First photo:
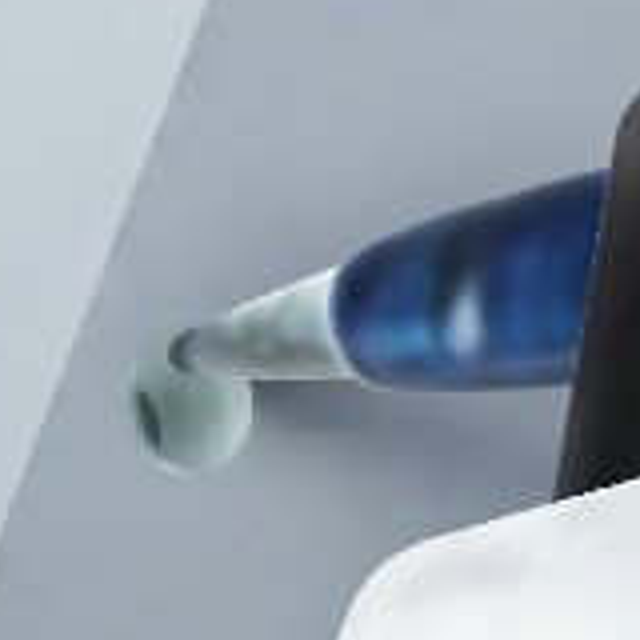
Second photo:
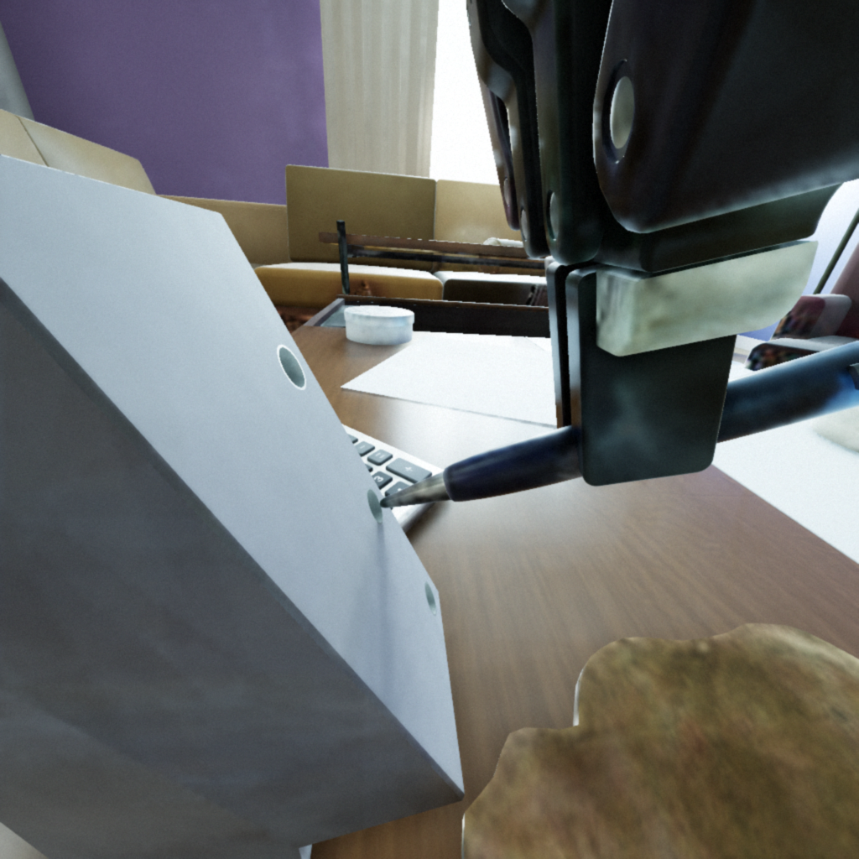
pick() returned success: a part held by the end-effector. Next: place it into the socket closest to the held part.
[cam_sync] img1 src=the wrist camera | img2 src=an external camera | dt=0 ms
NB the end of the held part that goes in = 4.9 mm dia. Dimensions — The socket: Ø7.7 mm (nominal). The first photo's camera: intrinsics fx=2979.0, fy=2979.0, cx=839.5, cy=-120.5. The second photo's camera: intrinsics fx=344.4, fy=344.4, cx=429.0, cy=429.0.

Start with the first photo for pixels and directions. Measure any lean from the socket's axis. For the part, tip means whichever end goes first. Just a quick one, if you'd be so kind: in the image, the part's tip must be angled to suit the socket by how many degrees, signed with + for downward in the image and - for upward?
+7.2°
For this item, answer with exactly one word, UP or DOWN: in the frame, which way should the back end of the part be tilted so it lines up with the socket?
UP
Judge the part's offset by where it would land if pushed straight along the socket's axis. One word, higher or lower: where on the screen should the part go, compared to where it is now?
lower
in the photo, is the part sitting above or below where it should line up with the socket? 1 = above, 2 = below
1
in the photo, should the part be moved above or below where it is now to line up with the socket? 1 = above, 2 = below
2
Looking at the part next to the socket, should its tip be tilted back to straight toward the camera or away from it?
Its tip should be tilted back away from the camera.
